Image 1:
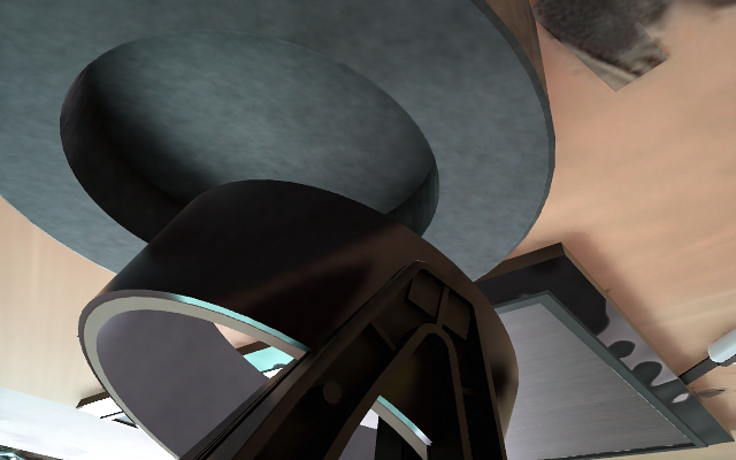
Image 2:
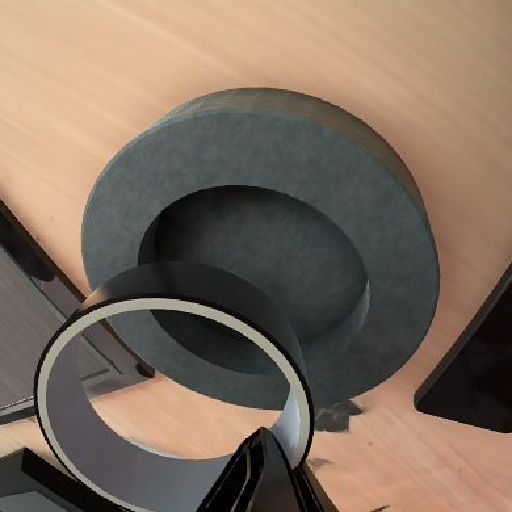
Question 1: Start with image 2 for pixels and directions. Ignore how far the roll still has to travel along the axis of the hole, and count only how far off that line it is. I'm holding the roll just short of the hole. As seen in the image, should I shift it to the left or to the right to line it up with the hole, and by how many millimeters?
To the right, 12 mm
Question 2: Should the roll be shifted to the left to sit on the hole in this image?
No
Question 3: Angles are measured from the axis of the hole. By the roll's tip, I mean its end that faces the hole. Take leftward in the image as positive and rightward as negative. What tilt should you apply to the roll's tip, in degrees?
-5.0°
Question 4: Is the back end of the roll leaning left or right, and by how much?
Right, 5.0°
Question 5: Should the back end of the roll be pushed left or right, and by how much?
Left, 5.0°
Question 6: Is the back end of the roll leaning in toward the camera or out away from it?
toward
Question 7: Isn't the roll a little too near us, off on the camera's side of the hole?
No
